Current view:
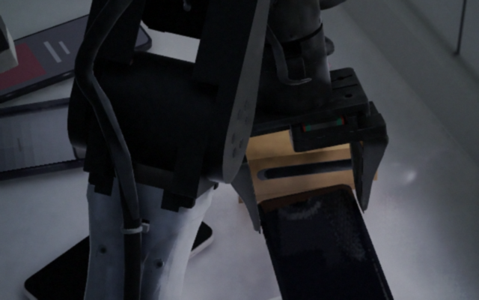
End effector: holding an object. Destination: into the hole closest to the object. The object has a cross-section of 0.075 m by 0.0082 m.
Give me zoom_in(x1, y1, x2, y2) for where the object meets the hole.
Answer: zoom_in(200, 60, 440, 300)
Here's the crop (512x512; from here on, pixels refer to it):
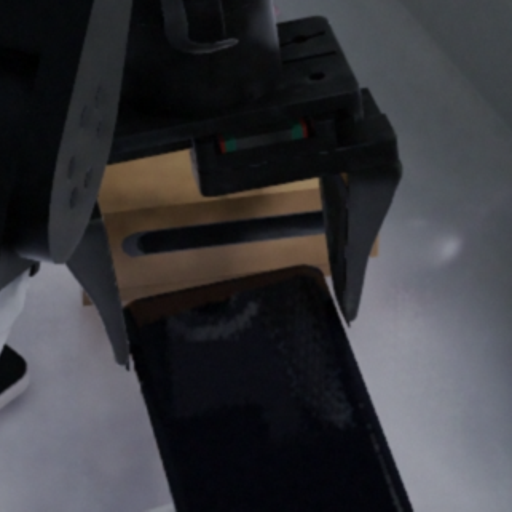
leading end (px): (218, 286)
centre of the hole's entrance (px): (239, 231)
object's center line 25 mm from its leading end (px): (231, 325)
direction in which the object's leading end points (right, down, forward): [-0.15, -0.53, 0.83]
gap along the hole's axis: 16.6 mm
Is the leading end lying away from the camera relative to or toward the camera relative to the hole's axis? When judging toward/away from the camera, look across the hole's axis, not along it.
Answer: away
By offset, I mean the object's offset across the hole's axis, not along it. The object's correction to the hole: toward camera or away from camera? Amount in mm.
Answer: Toward camera, 7.7 mm.
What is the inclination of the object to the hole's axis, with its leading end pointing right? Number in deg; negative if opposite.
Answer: 1
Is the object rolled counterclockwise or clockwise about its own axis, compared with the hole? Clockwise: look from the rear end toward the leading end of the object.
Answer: counterclockwise
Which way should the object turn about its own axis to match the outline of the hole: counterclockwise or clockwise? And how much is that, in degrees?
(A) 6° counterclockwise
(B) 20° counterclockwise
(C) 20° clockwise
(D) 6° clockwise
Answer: D
